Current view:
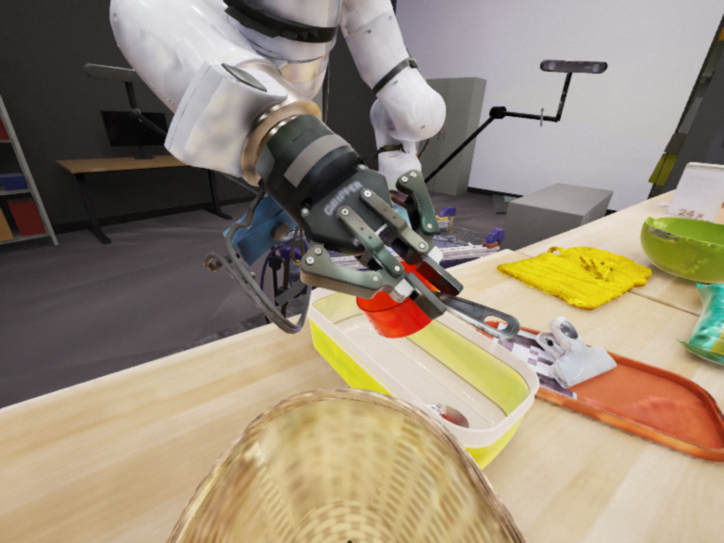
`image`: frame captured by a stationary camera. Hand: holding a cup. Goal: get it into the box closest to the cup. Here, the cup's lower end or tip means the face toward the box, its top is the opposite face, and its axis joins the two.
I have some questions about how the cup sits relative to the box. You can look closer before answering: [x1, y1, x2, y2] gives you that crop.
[230, 160, 610, 540]
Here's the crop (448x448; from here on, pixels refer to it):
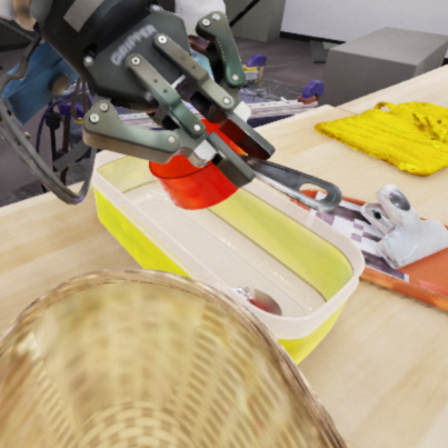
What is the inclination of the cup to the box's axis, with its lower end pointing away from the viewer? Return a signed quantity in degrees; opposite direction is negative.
+10
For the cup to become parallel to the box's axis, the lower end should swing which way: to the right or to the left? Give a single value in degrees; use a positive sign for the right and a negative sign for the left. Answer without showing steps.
-29
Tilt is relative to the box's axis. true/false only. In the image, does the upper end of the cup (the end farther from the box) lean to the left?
true
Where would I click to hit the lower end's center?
(208, 178)
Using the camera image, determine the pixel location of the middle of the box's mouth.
(205, 198)
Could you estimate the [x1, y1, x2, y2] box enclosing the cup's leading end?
[169, 150, 250, 211]
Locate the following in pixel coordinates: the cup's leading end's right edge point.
(250, 167)
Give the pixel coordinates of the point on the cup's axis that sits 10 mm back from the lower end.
(203, 169)
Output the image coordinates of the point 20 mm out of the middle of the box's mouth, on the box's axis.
(207, 178)
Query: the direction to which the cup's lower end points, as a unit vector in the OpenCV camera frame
[0.47, 0.77, 0.43]
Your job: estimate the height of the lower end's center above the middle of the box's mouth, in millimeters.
20.0 mm
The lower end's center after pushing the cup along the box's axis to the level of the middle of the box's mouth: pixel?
(205, 198)
